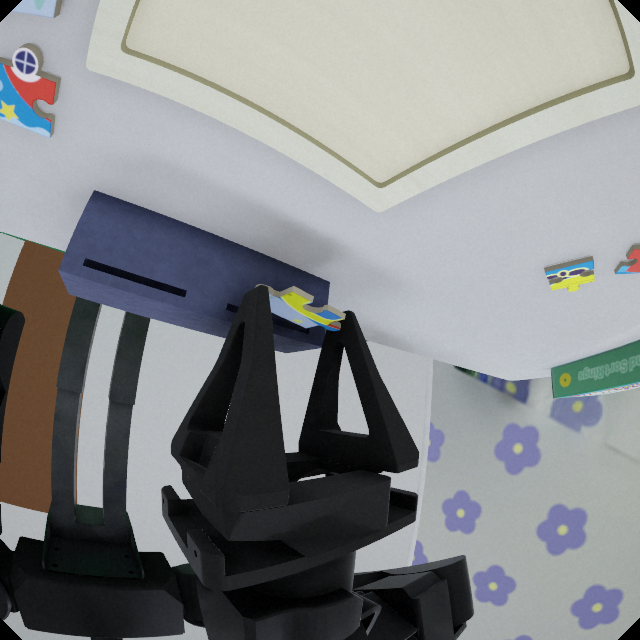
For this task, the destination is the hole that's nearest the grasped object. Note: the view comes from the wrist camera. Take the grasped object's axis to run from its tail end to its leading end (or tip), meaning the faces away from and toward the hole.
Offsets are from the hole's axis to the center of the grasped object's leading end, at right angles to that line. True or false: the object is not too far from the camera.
False
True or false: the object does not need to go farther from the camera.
True
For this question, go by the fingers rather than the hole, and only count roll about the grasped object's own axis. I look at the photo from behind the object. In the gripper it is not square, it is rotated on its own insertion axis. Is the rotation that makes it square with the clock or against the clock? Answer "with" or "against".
against
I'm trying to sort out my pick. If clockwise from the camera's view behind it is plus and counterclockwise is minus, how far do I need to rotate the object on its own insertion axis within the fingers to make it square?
-11°
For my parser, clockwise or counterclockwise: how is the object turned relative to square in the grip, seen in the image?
clockwise
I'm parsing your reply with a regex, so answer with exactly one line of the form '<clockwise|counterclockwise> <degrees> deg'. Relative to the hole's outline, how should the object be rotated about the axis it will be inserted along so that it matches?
counterclockwise 7 deg
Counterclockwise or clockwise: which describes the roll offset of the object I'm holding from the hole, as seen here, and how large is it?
Clockwise, 7°.
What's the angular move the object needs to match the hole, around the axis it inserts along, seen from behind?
7 degrees counterclockwise
